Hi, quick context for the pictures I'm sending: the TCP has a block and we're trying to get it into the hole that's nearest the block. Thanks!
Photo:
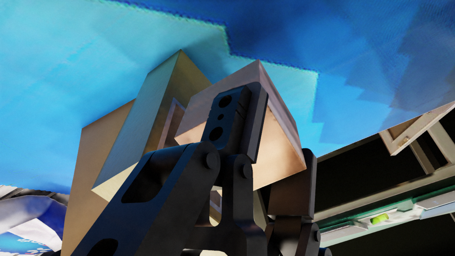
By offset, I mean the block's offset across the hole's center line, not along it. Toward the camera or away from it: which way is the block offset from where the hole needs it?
Toward
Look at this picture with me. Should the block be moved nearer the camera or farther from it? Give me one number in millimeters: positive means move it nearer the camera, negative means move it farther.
-7 mm
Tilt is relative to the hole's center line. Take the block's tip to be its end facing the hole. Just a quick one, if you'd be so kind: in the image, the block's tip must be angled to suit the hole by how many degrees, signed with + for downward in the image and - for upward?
+2°
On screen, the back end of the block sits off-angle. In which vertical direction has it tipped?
Down
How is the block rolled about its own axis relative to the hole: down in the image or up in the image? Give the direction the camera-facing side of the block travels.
up
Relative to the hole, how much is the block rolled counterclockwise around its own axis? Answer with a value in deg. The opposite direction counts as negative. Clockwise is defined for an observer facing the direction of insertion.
-8
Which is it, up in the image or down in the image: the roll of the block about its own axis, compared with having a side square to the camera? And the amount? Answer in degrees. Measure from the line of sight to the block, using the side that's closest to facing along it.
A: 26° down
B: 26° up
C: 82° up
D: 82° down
A
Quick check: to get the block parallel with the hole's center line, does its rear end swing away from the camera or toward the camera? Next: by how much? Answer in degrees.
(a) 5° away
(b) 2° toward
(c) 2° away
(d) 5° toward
d
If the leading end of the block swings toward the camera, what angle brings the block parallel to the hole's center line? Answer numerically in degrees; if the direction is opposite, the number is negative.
-5
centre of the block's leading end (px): [207, 146]
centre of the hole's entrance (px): [197, 153]
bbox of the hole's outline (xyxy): [160, 103, 223, 207]
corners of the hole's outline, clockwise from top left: [176, 103], [223, 150], [219, 207], [160, 158]
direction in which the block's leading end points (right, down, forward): [-0.84, 0.42, 0.33]
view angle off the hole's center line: 59°
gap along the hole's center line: 13 mm
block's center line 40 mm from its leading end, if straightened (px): [264, 114]
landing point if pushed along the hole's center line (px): [191, 155]
